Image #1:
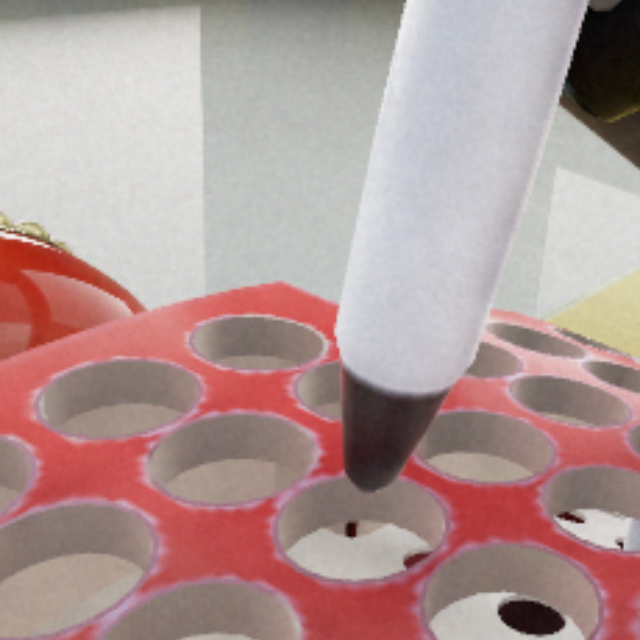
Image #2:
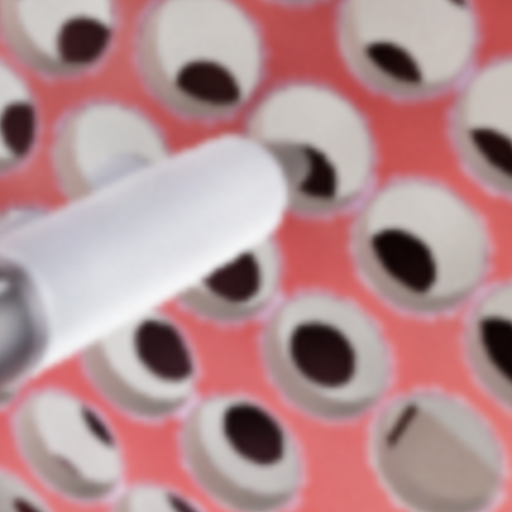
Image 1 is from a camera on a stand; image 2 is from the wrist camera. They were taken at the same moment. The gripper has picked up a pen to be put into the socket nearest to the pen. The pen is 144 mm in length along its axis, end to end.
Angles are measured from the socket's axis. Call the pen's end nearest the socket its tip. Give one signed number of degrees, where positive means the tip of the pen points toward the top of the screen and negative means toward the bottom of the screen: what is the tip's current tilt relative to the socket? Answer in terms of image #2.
-2.3
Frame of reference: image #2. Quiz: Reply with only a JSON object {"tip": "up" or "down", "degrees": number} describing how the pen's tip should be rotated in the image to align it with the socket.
{"tip": "up", "degrees": 2.3}
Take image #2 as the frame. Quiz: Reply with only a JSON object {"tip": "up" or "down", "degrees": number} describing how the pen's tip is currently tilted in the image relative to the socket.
{"tip": "down", "degrees": 2.3}
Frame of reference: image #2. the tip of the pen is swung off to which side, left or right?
right
